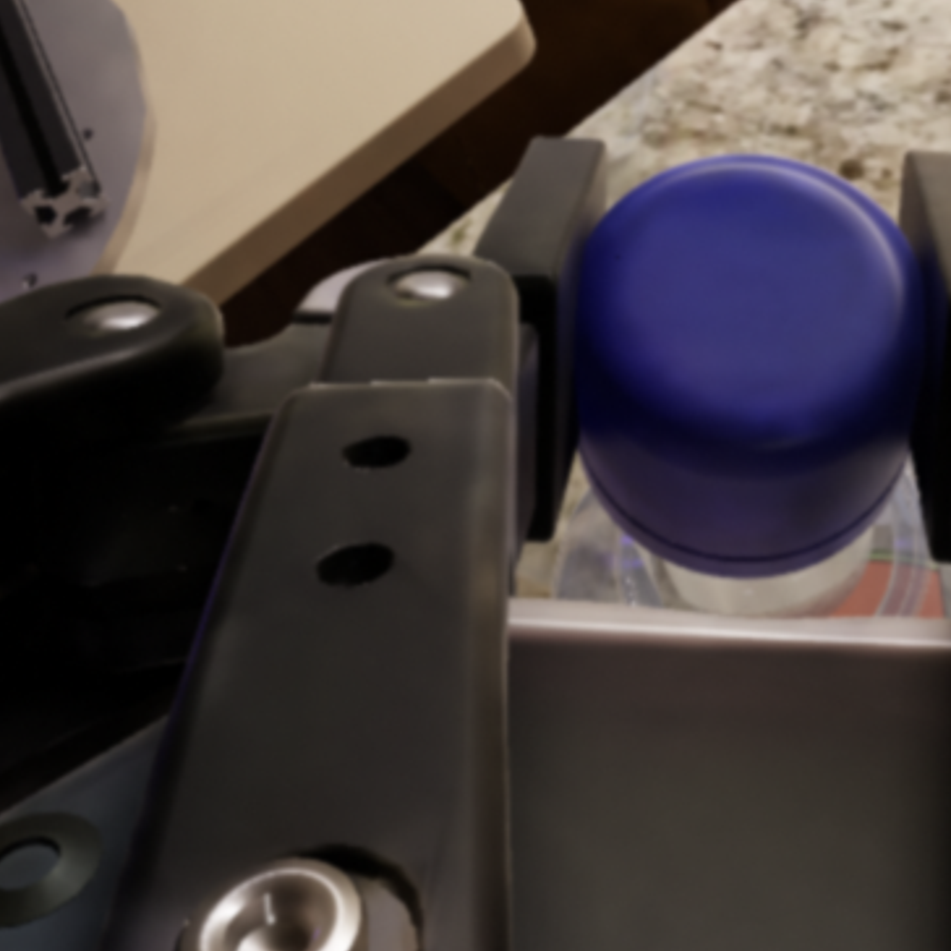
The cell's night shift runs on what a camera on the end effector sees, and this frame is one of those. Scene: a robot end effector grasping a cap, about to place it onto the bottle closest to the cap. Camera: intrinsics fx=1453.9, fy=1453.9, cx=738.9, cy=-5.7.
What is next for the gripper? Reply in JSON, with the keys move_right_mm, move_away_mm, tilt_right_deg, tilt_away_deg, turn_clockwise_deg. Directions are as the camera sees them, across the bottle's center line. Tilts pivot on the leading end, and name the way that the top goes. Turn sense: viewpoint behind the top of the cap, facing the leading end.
{"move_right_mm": -1.1, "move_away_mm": -1.9, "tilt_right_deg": -9, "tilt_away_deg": 3, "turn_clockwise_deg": 0}
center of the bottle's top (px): x=744, y=458
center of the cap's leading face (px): x=743, y=412
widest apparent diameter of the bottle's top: 270 px
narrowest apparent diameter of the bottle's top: 247 px
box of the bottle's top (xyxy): [615, 340, 877, 592]
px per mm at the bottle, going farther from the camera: 9.8
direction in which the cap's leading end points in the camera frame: [-0.02, 0.68, 0.73]
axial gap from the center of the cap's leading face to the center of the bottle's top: 5.0 mm
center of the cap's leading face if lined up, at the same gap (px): x=737, y=434
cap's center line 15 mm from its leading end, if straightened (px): x=717, y=328
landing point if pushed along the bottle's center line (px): x=750, y=437
